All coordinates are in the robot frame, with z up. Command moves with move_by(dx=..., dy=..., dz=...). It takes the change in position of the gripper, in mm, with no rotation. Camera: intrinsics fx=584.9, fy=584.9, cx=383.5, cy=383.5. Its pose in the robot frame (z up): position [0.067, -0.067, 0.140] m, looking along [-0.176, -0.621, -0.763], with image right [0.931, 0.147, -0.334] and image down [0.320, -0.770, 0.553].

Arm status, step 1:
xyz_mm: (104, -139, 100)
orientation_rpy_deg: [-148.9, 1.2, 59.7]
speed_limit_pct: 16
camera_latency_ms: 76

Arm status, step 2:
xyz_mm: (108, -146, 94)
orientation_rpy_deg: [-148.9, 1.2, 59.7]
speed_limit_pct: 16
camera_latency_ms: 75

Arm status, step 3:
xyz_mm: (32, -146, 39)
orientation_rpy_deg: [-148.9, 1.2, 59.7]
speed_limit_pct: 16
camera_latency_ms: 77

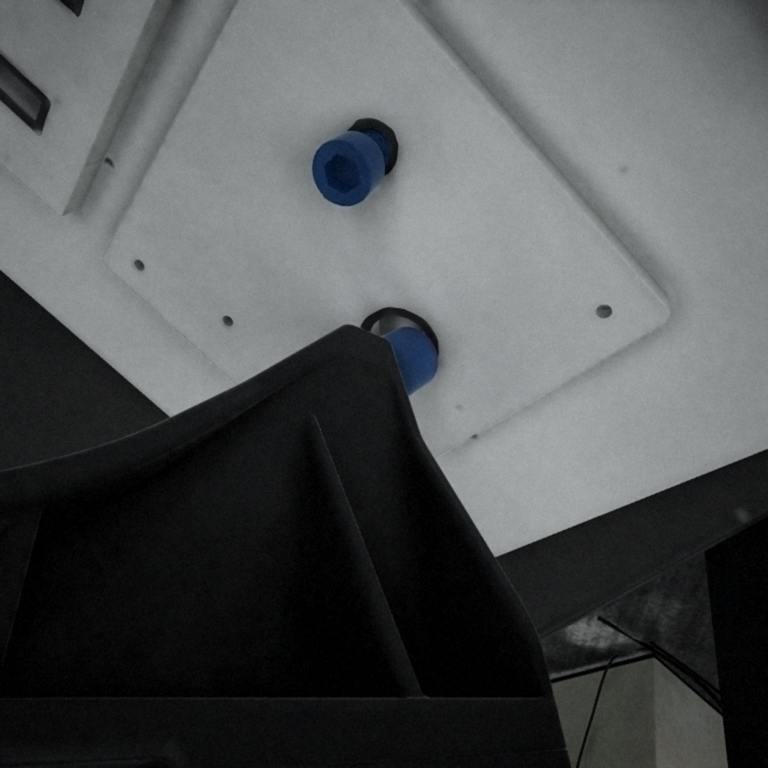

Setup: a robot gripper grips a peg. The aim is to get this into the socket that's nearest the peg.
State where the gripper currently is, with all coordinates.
(32, -146, 39)
